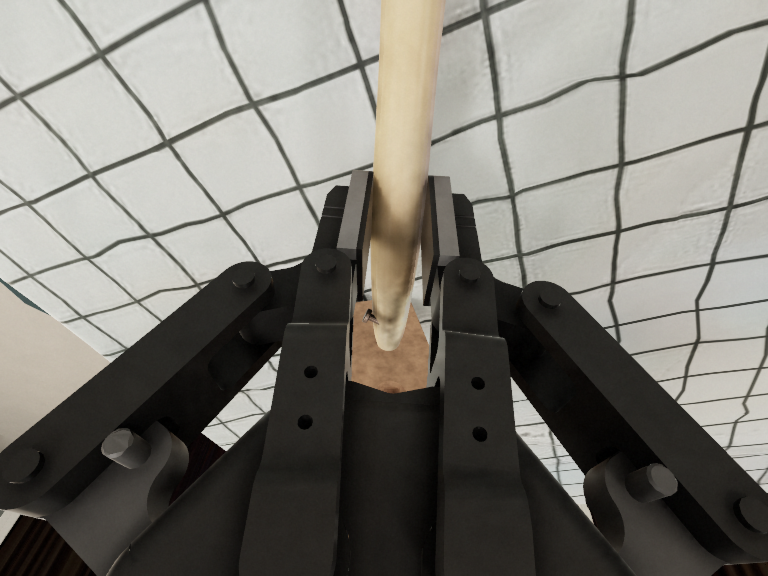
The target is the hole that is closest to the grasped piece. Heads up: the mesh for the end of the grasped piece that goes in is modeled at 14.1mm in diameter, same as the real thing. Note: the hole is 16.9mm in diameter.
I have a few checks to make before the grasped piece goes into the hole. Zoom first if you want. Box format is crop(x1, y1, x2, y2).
crop(200, 250, 440, 490)
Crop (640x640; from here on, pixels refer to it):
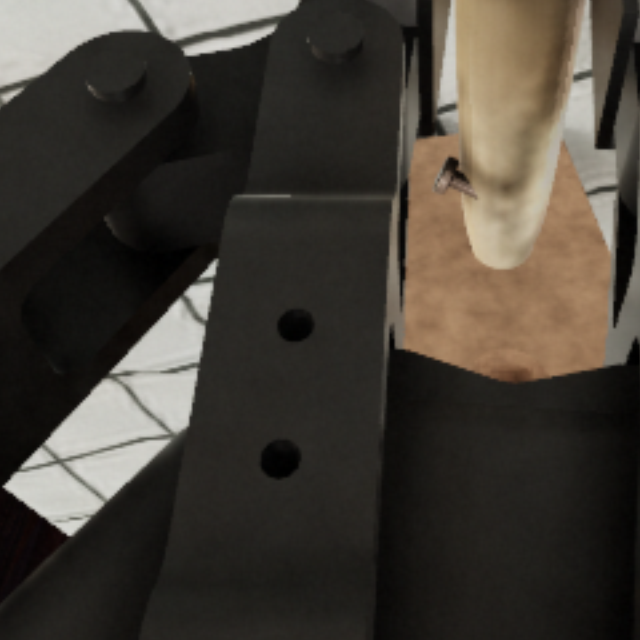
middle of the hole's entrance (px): [505, 388]
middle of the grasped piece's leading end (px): [501, 246]
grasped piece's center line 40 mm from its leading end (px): [516, 56]
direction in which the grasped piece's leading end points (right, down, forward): [-0.04, 0.77, 0.64]
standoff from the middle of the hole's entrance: 30 mm
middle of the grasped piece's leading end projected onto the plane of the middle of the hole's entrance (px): [491, 347]
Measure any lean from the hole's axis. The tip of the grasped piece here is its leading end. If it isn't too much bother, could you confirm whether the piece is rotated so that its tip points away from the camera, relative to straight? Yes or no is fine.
No
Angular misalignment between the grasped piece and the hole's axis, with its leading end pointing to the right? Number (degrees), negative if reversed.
+1
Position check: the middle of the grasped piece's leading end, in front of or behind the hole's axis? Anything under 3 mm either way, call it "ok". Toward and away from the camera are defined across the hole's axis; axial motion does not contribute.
behind
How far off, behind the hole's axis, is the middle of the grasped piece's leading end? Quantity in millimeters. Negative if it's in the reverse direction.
+8
